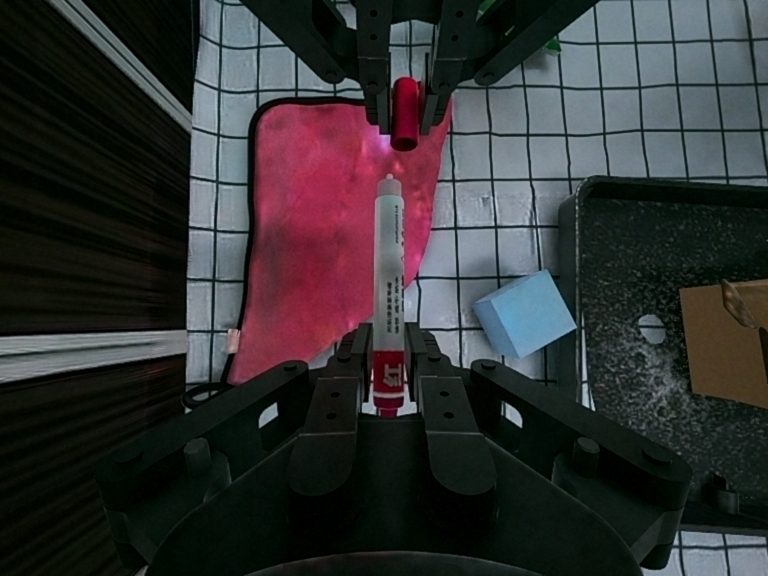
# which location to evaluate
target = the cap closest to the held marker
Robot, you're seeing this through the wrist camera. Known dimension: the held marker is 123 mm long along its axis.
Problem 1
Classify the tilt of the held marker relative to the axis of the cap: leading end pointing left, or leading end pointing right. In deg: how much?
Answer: 1.0 degrees left

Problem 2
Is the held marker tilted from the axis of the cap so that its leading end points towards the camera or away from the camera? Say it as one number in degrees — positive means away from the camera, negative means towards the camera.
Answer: 5.0

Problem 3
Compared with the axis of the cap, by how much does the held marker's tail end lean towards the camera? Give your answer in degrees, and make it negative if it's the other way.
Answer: 5.0

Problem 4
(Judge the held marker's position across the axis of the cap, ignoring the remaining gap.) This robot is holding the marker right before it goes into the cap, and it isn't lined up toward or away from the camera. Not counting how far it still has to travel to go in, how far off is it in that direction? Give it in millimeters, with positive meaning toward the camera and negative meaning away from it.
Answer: +8.6 mm

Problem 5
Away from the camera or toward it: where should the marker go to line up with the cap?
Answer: Away from it
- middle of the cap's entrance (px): [404, 144]
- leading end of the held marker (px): [389, 174]
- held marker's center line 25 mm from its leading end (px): [389, 218]
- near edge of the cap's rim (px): [404, 138]
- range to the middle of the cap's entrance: 19.7 cm
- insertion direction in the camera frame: [0.02, -1.00, 0.09]
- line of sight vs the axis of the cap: 60.6 degrees
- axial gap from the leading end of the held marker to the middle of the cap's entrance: 0.0213 m
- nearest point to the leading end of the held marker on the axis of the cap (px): [403, 181]
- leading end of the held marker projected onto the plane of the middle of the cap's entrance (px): [390, 136]
